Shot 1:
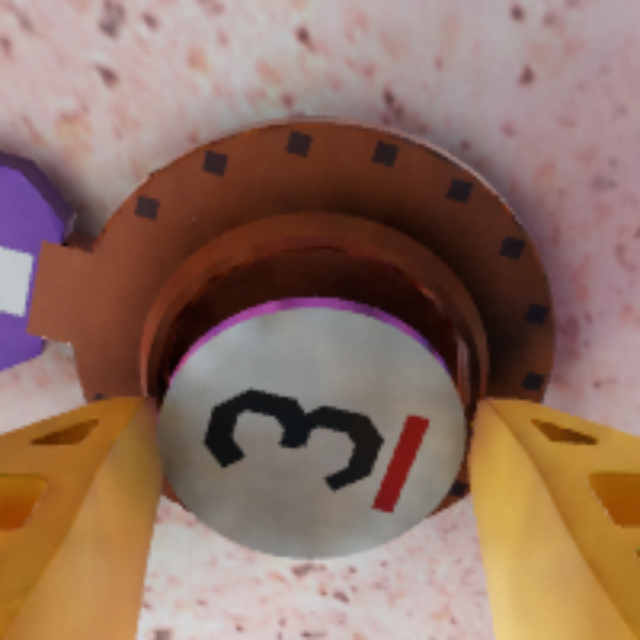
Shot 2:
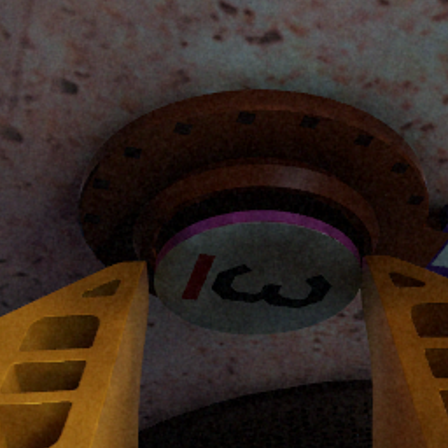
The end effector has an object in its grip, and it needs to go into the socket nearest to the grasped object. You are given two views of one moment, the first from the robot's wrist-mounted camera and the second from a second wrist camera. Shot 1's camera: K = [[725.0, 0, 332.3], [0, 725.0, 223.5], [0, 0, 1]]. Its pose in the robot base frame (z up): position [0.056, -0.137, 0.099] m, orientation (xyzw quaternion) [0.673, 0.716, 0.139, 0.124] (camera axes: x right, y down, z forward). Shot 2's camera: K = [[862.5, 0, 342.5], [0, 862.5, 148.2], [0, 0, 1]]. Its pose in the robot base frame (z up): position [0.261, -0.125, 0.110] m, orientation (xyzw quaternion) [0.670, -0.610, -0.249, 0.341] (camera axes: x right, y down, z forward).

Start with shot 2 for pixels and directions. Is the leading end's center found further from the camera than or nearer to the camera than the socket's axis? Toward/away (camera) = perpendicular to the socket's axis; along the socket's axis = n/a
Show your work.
Shot 2: leading end at (259, 269), socket at (257, 256)
Shot 1: leading end at (312, 428), socket at (314, 389)
Let g be the gap along the axis, d the offset away from shot 2's camera, and s the offset to the right in shot 2
s ≈ 0.2 mm
In shot 2 it looks 2.6 mm out along the axis: 0.84 g + 0.55 d = 2.6
In shot 1 it looks 5.1 mm out along the axis: 0.56 g - 0.82 d + 0.03 s = 5.1
Solving: g = 4.9 mm, d = -2.8 mm
Answer: nearer

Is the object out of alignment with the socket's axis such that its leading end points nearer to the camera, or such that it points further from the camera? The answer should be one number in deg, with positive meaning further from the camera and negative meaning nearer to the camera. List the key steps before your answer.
Leading end at (259, 269)
10 mm back along its center line: (259, 314)
If it were straight, that would be at (260, 315)
The difference has a component of 0.2 px nearer to the camera
At about 2.67 px/mm, that's 0.2 / 2.67 = 0.1 mm
Its rear end leans asin(0.1 / 10) = 1° that way, so its leading end points further from the camera
Answer: 1

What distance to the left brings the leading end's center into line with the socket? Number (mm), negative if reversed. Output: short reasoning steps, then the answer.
Leading end at (259, 269), socket at (257, 256)
Gap along the axis ≈ 4.9 mm
Pushed straight in, it lands at (258, 248)
Its miss has a component of 1.0 px to the right
Scale that way ≈ 5.0 px/mm
Offset = 1.0 / 5.0 = 0.2 mm
Answer: 0.2
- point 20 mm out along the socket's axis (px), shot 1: (311, 491)
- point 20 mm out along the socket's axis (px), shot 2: (259, 346)
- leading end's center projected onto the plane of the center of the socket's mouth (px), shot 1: (313, 406)
